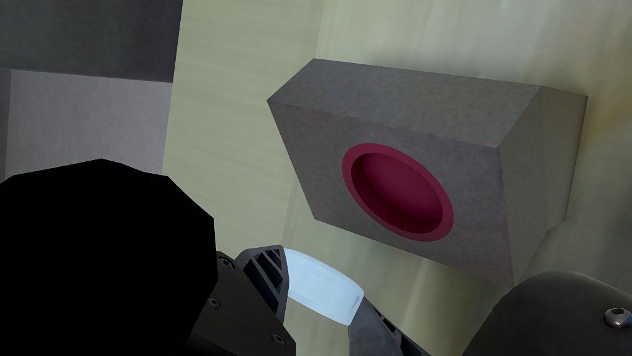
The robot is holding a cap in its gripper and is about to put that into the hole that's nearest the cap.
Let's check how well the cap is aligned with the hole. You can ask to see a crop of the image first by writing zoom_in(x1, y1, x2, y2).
zoom_in(220, 80, 480, 340)
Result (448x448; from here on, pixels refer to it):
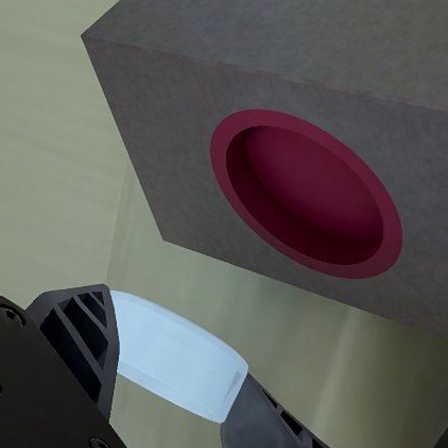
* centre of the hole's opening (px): [301, 197]
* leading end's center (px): [178, 327]
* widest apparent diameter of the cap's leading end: 161 px
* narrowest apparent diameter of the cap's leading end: 23 px
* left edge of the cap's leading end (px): [108, 288]
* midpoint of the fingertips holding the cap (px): [167, 334]
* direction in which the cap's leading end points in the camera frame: [0.47, -0.84, 0.27]
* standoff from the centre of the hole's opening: 30 mm
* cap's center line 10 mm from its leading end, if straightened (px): [148, 364]
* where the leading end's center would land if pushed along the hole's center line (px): [260, 226]
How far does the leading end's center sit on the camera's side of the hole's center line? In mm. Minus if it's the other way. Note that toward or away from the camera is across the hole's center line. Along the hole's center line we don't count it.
-18
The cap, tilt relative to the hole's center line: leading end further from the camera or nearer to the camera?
nearer
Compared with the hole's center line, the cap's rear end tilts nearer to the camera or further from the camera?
further
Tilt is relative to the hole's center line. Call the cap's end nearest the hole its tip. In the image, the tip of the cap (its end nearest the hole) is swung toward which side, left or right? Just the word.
left
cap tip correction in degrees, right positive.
11
